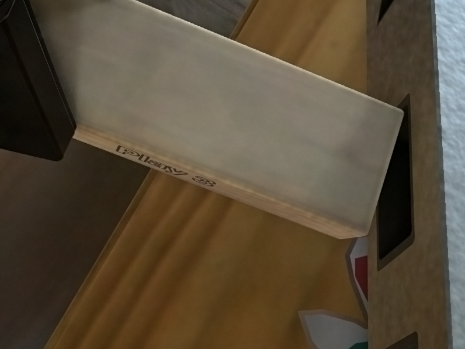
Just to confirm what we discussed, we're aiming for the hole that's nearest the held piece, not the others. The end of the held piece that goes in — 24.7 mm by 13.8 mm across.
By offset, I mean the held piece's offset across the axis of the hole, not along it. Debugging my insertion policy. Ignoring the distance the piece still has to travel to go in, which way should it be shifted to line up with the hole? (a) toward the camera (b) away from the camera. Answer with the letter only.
b
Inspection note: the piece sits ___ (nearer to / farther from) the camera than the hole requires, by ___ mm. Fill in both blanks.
Nearer to, 2.7 mm
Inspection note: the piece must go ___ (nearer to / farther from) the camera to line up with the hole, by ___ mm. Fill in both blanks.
Farther from, 2.7 mm
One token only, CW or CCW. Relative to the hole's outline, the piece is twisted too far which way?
CW
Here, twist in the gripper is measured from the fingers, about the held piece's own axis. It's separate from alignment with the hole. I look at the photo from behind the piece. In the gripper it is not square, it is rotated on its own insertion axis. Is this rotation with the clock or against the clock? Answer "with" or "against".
with
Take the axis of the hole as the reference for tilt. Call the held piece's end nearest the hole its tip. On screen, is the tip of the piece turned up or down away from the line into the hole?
down
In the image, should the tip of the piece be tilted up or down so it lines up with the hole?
up
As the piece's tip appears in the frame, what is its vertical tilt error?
Tip tilted down
